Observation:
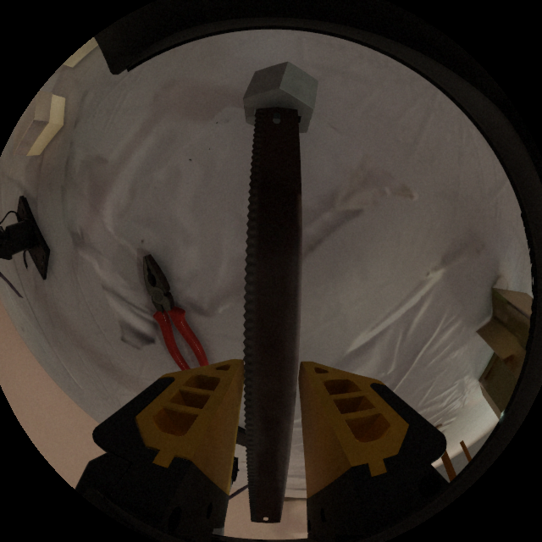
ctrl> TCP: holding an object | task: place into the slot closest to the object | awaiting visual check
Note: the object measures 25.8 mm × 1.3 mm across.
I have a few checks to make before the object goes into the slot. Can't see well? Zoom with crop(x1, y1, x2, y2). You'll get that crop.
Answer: crop(210, 50, 370, 210)
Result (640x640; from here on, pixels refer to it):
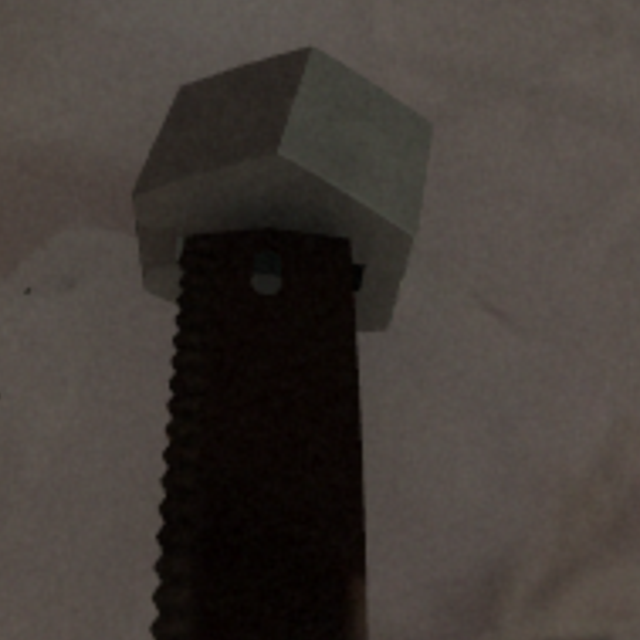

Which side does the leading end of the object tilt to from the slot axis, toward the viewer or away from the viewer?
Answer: Away

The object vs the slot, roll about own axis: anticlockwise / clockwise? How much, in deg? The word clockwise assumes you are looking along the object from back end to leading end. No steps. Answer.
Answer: 3° anticlockwise

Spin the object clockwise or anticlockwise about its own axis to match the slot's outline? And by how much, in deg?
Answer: 3° clockwise

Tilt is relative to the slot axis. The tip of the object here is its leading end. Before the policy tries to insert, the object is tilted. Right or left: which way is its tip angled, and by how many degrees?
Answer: Left, 9 degrees

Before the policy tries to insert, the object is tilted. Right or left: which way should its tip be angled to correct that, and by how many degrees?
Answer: Right, 9 degrees

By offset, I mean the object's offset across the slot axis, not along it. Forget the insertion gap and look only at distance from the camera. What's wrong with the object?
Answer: Too close to the camera.

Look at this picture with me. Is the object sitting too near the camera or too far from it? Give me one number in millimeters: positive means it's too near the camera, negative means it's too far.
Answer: +9.3 mm

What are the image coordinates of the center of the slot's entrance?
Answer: x=269, y=261

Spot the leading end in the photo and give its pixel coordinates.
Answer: x=267, y=230

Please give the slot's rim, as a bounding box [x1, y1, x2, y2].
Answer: [175, 236, 365, 291]

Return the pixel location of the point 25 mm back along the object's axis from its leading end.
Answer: x=265, y=337

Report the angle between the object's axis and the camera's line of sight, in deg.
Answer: 40

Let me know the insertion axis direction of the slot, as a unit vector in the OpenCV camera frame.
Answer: [0.19, -0.98, 0.00]

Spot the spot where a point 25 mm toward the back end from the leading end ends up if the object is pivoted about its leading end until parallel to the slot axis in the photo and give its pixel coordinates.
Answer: x=236, y=341

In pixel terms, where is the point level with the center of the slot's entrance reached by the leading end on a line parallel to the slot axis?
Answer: x=269, y=224

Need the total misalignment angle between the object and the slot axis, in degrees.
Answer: 10

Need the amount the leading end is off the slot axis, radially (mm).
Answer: 9.4
